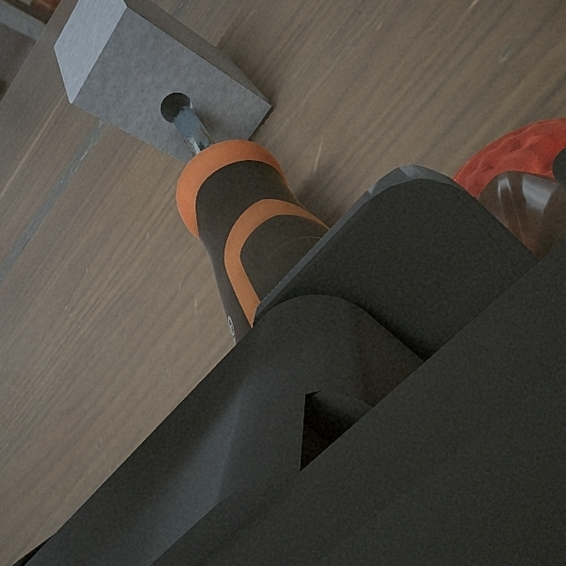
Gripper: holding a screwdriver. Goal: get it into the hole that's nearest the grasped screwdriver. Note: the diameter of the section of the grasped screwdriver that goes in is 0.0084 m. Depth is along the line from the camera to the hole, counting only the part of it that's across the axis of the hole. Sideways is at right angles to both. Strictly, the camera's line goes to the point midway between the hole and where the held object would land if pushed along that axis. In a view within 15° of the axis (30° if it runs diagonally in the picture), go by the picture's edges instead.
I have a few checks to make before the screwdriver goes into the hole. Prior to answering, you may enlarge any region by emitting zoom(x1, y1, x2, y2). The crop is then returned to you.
zoom(130, 50, 230, 150)
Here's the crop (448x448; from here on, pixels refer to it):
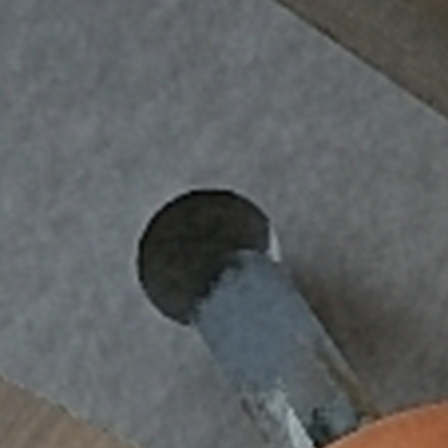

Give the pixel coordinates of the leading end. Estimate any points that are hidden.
(240, 299)

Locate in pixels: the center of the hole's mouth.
(208, 259)

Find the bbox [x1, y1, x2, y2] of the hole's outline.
[136, 188, 278, 328]

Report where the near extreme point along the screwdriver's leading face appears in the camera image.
(214, 257)

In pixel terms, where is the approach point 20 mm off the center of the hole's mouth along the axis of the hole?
(275, 368)

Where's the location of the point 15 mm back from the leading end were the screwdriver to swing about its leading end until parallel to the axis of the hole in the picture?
(290, 380)

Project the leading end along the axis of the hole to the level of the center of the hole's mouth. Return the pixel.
(236, 292)

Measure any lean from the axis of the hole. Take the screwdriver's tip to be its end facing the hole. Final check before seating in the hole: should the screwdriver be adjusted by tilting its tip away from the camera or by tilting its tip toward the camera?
It should be adjusted by tilting its tip 2° away from the camera.

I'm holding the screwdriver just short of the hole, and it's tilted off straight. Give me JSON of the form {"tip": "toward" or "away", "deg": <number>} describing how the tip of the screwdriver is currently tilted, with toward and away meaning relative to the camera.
{"tip": "toward", "deg": 2}

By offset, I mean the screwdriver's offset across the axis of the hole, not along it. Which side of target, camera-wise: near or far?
Far.

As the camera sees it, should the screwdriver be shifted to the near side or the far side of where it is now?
the near side
